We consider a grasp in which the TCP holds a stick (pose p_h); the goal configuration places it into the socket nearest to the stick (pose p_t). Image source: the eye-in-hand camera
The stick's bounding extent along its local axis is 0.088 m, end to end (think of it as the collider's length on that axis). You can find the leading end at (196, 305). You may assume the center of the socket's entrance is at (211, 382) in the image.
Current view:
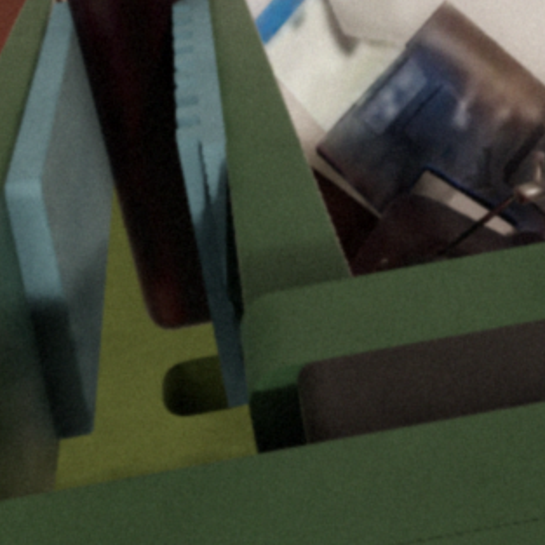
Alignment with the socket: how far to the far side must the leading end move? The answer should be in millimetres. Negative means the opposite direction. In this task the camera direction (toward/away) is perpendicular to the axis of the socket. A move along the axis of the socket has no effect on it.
8.9
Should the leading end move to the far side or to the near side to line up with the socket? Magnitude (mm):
Far side, 8.9 mm
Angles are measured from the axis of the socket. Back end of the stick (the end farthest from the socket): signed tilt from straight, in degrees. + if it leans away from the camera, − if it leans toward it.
-16°
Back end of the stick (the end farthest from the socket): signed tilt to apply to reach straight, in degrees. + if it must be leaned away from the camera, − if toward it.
16°
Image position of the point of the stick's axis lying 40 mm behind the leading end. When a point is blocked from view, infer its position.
(140, 60)
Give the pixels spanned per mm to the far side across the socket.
4.8
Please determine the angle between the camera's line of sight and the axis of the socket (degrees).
54°
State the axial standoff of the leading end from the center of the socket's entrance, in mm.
17.5 mm
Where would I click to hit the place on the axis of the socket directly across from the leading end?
(188, 267)
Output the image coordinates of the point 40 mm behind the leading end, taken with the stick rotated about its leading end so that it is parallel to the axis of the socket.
(137, 15)
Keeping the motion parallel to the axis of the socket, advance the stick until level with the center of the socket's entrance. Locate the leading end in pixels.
(221, 426)
